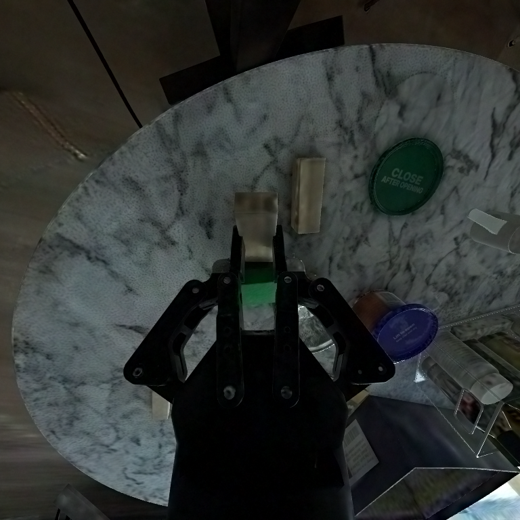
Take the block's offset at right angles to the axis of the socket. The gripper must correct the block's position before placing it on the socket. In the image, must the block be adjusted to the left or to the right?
To the left
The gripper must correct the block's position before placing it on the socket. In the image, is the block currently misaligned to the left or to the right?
To the right
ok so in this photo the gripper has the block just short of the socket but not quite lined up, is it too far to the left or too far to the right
too far to the right
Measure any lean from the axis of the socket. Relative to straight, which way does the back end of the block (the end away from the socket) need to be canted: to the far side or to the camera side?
Far side
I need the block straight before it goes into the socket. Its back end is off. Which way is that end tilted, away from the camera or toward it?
Toward the camera.
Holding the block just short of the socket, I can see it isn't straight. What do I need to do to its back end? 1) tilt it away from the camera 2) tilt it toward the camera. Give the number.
1
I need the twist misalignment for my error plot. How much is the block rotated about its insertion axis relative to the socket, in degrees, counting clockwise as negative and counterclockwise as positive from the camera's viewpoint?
-7.8°
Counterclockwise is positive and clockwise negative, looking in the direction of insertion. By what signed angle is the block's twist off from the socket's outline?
-7.8°
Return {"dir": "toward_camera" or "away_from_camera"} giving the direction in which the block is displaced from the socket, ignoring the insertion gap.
{"dir": "away_from_camera"}
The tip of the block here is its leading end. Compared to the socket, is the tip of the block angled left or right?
Right.
